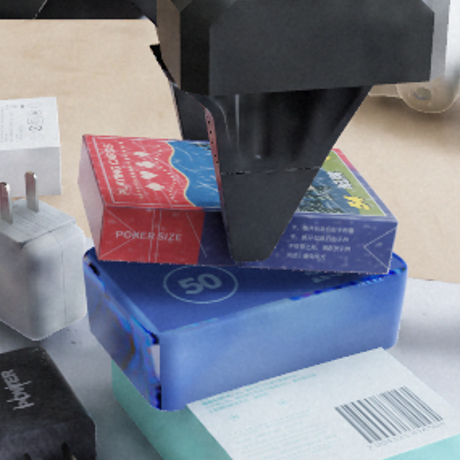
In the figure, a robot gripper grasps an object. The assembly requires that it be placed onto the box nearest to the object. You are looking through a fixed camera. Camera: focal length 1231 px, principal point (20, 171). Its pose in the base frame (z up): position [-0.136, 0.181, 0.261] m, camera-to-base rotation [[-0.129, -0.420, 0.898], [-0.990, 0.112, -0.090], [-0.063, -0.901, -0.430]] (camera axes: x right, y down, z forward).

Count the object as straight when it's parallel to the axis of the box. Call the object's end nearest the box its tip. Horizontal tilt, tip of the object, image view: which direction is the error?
Left
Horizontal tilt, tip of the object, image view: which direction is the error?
Left
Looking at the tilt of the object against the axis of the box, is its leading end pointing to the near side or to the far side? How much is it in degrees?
Near side, 5°
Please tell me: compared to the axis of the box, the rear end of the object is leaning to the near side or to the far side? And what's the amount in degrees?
Far side, 5°
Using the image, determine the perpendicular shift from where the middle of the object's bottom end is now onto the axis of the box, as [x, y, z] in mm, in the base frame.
[-6.5, -4.1, 0.0]
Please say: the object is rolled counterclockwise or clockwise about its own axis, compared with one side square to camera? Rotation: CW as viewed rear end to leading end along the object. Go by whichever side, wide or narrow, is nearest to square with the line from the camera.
Counterclockwise
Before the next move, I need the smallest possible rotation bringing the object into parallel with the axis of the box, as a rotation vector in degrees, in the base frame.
[-9, -3, 0]
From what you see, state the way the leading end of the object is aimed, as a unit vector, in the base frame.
[-0.05, 0.15, -0.99]
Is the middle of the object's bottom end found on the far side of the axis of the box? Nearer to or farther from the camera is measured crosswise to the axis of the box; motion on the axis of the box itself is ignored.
Yes
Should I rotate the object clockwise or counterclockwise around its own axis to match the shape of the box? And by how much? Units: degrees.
Counterclockwise, 17°
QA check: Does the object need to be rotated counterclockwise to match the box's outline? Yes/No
Yes
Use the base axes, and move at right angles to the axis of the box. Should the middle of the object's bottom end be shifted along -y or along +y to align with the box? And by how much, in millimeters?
-y, 4.1 mm
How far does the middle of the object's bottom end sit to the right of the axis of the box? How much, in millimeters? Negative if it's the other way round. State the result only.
-5.8
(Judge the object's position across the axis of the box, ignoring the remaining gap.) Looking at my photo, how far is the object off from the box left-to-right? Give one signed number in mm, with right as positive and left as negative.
-5.8 mm
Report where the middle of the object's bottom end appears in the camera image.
(223, 226)
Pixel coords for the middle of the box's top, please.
(241, 257)
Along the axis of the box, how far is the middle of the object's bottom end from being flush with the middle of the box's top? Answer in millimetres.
8.2 mm
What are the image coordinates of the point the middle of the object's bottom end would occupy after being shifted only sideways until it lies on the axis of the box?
(241, 234)
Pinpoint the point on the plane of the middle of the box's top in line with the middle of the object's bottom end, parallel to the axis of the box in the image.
(223, 249)
